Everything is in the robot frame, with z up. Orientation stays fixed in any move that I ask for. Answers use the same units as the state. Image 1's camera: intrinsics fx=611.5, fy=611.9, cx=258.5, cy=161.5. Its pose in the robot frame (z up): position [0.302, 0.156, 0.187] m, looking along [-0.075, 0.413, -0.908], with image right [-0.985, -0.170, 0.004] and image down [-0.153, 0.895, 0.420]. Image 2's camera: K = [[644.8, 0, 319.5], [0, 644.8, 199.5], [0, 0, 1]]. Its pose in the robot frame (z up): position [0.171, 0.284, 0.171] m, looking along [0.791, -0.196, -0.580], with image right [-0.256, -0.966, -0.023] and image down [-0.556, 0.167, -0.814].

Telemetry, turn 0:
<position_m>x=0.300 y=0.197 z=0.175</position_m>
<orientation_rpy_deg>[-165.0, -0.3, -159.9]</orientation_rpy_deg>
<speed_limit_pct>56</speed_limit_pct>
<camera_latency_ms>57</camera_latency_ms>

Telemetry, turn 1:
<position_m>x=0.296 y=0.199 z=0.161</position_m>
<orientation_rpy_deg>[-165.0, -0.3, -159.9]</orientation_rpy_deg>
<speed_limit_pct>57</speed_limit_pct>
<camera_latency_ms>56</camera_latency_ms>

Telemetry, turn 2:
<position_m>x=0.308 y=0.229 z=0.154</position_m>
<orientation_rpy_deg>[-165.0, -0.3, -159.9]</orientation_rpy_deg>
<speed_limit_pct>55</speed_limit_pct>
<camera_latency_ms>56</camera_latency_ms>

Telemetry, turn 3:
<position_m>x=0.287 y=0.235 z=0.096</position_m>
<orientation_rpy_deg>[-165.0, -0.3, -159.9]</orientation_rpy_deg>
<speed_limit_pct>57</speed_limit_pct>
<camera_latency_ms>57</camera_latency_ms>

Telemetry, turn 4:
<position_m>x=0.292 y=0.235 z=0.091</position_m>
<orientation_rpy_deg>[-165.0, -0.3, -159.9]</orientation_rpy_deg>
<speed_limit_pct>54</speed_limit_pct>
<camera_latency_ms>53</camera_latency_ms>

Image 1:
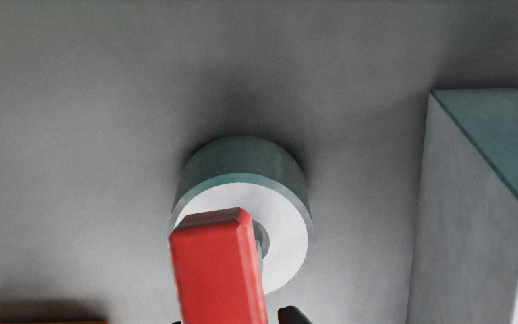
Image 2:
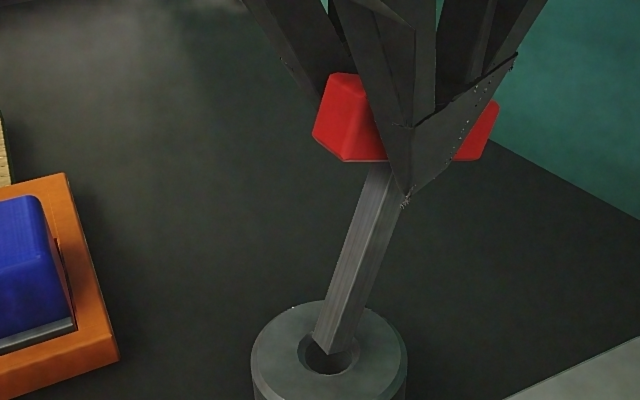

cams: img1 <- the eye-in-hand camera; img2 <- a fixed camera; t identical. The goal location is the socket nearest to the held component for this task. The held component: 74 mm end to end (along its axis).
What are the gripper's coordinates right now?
x=0.292 y=0.235 z=0.091
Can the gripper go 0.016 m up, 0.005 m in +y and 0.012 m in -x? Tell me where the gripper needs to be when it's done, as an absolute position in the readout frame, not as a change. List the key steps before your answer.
Now at x=0.292 y=0.235 z=0.091
Move by x=-0.012 y=0.005 z=0.016
x: 0.292 - 0.012 = 0.280
y: 0.235 + 0.005 = 0.240
z: 0.091 + 0.016 = 0.107
Answer: x=0.280 y=0.240 z=0.107
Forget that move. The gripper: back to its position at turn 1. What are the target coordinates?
x=0.296 y=0.199 z=0.161
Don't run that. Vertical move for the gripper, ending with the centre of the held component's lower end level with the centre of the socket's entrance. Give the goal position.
x=0.292 y=0.235 z=0.086
